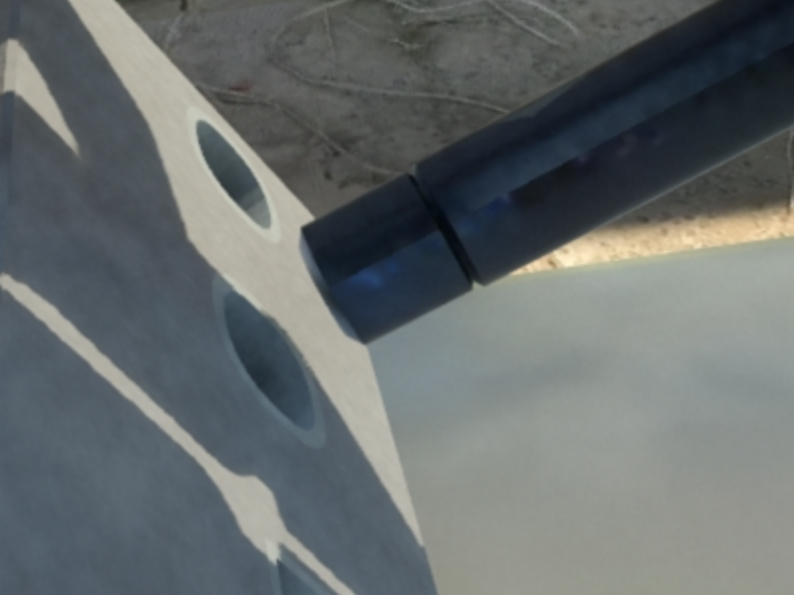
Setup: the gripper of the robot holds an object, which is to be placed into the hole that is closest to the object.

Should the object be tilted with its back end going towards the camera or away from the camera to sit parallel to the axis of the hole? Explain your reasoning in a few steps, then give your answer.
If it were straight, the object would be seen about 75° from end-on
It's seen about 86° from end-on
Its back end leans 86 - 75 = 11° away from the camera, so its leading end points towards the camera
Answer: Towards
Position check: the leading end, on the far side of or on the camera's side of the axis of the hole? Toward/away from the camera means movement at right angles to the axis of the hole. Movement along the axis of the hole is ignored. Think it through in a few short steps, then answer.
Leading end at [322, 291], hole at [269, 358]
Gap along the axis ≈ 5.9 mm
Pushed straight in, it lands at [266, 326]
Its miss has a component of 15.1 px away from the camera
Scale that way ≈ 3.52 px/mm
Offset = 15.1 / 3.52 = 4.3 mm
Answer: Far side
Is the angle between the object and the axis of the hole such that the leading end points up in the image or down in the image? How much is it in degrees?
Up, 5 deg
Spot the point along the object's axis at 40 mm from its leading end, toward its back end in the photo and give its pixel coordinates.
[753, 64]
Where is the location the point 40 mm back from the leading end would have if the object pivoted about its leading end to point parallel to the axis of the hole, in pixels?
[744, 22]
